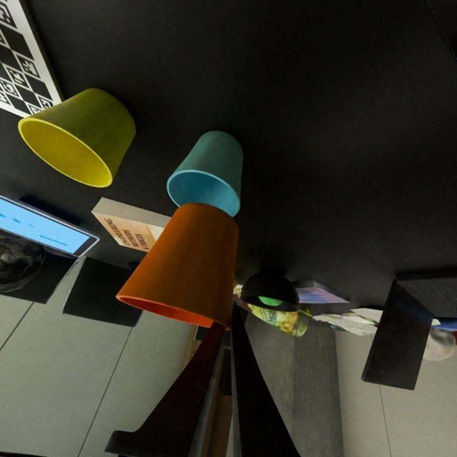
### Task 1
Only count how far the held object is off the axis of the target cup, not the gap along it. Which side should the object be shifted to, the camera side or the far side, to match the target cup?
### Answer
The far side, 11.9 mm.
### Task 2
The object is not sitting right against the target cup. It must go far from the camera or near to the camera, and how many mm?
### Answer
Far from the camera, by 11.9 mm.
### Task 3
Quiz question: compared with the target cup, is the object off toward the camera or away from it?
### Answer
Toward it
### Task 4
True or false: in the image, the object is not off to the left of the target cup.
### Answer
True
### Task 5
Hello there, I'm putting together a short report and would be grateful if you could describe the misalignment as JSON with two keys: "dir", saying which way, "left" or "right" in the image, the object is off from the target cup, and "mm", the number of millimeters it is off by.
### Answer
{"dir": "right", "mm": 11.4}
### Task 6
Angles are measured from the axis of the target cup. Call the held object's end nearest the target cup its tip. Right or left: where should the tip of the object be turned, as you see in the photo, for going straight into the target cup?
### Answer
left
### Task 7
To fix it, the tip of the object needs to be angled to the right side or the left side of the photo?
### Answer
It needs to be angled to the left side.
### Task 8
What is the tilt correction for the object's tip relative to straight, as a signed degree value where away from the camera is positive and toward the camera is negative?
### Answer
-3.2°
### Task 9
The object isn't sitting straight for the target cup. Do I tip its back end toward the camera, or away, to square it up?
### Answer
Away
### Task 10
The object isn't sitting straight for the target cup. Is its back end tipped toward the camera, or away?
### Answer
Toward
